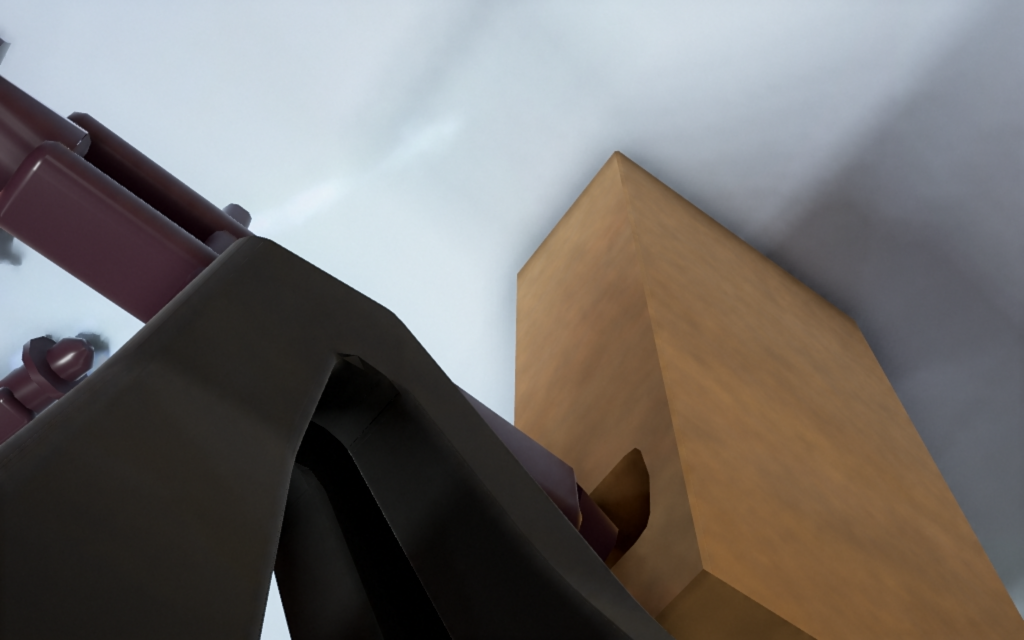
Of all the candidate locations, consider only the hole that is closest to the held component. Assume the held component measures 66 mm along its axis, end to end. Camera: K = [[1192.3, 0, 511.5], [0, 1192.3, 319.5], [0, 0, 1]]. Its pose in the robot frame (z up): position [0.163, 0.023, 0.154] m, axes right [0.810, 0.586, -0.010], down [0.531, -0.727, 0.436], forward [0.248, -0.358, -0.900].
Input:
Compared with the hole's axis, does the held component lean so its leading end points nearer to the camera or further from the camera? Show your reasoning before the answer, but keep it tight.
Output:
If it were straight, the held component would be seen about 66° from end-on
It's seen about 62° from end-on
Its tail end leans 66 - 62 = 4° nearer to the camera, so its leading end points further from the camera
Answer: further

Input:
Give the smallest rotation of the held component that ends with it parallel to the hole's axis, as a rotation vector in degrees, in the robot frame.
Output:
[0, -3, 5]

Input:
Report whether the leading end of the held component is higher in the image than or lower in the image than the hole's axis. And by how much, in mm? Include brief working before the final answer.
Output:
Leading end at (595, 550), hole at (610, 517)
Gap along the axis ≈ 0.4 mm
Pushed straight in, it lands at (598, 552)
Its miss has a component of 36.1 px toward the bottom of the picture
Scale that way ≈ 12.0 px/mm
Offset = 36.1 / 12.0 = 3.0 mm
Answer: lower, 3.0 mm

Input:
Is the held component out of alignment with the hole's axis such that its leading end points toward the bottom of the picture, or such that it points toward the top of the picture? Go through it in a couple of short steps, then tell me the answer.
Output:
Leading end at (595, 550)
50 mm back along its center line: (68, 184)
If it were straight, that would be at (49, 217)
The difference has a component of 38.6 px toward the top of the picture
At about 14.16 px/mm, that's 38.6 / 14.16 = 2.7 mm
Its tail end leans asin(2.7 / 50) = 3° that way, so its leading end points toward the bottom of the picture
Answer: down

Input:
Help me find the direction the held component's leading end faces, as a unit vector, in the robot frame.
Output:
[1.00, -0.09, -0.04]

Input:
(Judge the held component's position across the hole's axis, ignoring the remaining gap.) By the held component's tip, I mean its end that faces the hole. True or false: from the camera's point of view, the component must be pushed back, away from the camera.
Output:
True

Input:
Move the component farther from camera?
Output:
Yes

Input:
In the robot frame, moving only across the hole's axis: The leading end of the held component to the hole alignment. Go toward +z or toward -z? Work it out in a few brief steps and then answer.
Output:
Move toward the bottom of the picture ≈ -3.0 mm, along [0.00, -0.88, 0.47]
Move further from the camera ≈ 1.6 mm, along [0.00, -0.47, -0.88]
z: -3.0 × 0.47 + 1.6 × -0.88 = -2.8 mm
Answer: -z

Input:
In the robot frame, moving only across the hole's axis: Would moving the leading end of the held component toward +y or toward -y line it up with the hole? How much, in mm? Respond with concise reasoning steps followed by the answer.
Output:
Move toward the bottom of the picture ≈ -3.0 mm, along [0.00, -0.88, 0.47]
Move further from the camera ≈ 1.6 mm, along [0.00, -0.47, -0.88]
y: -3.0 × -0.88 + 1.6 × -0.47 = 1.9 mm
Answer: +y, 1.9 mm

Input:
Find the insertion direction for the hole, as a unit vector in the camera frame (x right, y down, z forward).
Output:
[0.81, 0.53, 0.25]

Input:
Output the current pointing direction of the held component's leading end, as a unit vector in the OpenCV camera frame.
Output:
[0.76, 0.57, 0.32]

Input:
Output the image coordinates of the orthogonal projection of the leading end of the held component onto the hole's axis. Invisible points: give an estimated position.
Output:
(607, 515)
